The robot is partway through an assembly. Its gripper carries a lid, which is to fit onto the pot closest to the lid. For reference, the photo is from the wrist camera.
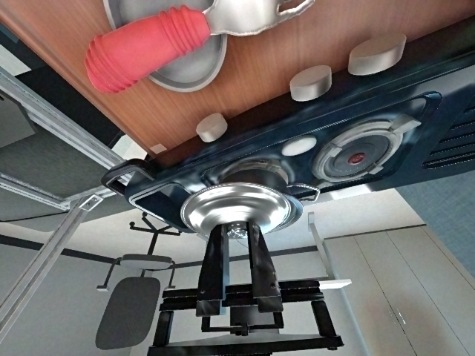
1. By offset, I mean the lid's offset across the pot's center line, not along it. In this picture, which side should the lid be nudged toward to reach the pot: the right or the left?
It should be nudged toward the right.
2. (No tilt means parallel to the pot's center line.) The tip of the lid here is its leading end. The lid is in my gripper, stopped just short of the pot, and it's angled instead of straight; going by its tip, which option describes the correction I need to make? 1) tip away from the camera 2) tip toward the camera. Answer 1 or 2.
2
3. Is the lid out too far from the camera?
No
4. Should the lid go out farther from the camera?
Yes
